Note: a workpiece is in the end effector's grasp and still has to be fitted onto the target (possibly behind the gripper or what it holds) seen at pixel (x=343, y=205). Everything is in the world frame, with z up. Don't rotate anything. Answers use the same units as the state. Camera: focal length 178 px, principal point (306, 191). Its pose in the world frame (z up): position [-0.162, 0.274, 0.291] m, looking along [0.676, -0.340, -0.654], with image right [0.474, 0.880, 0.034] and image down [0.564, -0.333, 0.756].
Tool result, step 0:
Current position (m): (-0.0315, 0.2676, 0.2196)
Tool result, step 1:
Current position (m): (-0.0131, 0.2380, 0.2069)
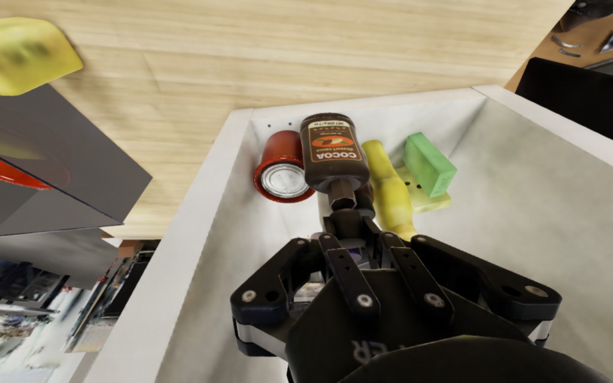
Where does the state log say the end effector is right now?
(-0.0131, 0.2380, 0.2069)
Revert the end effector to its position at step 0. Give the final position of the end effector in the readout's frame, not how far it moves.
(-0.0315, 0.2676, 0.2196)
